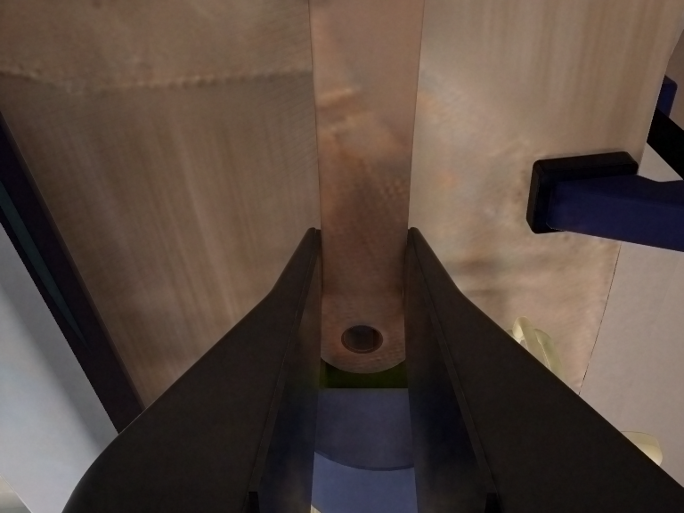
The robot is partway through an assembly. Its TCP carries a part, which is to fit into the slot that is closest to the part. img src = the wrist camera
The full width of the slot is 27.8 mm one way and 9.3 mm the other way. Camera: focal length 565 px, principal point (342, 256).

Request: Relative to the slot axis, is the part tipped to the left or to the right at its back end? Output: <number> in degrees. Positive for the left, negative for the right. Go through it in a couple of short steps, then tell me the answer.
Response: Leading end at (362, 363)
50 mm back along its center line: (364, 203)
If it were straight, that would be at (359, 200)
The difference has a component of 5.5 px to the right
At about 4.93 px/mm, that's 5.5 / 4.93 = 1.1 mm
Its back end leans asin(1.1 / 50) = 1° that way, so its leading end points to the left
Answer: -1

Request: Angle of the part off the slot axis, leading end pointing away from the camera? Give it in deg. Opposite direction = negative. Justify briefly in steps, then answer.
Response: Leading end at (362, 363)
50 mm back along its center line: (364, 203)
If it were straight, that would be at (359, 200)
The difference has a component of 2.2 px nearer to the camera
At about 2.71 px/mm, that's 2.2 / 2.71 = 0.8 mm
Its back end leans asin(0.8 / 50) = 1° that way, so its leading end points further from the camera
Answer: 1

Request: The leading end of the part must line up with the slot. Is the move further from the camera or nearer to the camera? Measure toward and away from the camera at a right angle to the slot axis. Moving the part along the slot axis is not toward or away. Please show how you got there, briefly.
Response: Leading end at (362, 363), slot at (379, 373)
Gap along the axis ≈ 0.9 mm
Pushed straight in, it lands at (362, 365)
Its miss has a component of 7.9 px further from the camera
Scale that way ≈ 3.03 px/mm
Offset = 7.9 / 3.03 = 2.6 mm
Answer: nearer
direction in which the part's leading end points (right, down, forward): [0.01, 0.77, 0.64]
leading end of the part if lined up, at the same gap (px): (379, 371)
